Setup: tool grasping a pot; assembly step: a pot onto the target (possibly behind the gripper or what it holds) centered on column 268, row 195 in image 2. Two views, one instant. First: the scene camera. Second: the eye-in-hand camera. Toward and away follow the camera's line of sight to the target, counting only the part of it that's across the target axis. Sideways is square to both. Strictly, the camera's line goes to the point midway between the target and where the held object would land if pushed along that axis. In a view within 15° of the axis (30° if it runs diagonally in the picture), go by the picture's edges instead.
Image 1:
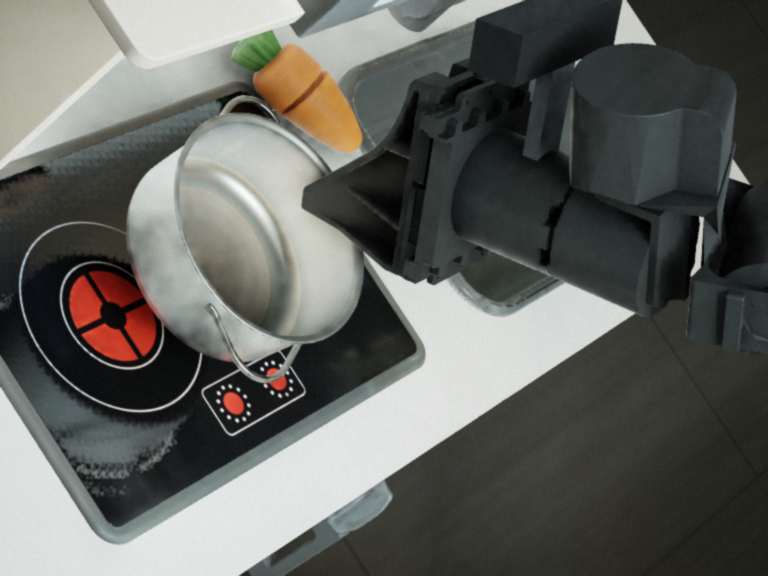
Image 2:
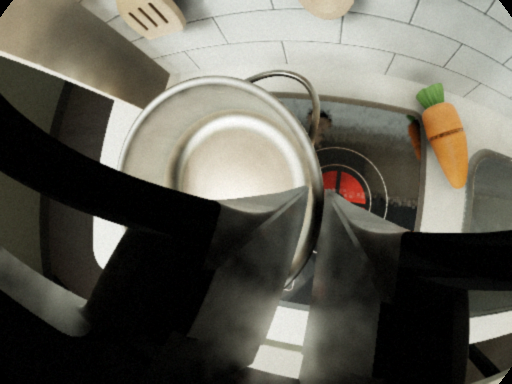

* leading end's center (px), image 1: (206, 263)
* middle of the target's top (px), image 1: (186, 287)
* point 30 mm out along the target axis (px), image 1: (219, 260)
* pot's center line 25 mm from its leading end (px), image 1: (237, 246)
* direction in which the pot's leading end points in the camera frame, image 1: [-0.68, 0.34, 0.65]
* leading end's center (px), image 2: (232, 190)
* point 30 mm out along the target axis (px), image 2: (260, 194)
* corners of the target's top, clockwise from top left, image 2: (167, 100), (419, 117), (391, 314), (143, 257)
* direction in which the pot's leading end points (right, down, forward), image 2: [0.29, -0.09, 0.95]
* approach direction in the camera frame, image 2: [0.26, 0.05, 0.96]
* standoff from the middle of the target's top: 38.3 mm
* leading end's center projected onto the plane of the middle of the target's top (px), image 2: (248, 192)
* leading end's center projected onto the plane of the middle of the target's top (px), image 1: (164, 298)
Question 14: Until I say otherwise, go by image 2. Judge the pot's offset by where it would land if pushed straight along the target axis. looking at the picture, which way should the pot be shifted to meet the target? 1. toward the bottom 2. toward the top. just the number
1
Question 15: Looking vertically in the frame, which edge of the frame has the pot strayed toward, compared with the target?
The top edge
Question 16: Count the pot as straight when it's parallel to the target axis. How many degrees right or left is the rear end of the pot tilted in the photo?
2° left.
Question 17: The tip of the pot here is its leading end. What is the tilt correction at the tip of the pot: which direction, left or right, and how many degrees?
Left, 2°
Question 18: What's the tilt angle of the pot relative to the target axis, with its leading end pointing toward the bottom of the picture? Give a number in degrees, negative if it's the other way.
-8
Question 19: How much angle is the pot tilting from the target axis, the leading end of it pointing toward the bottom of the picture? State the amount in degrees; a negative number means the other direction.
-8
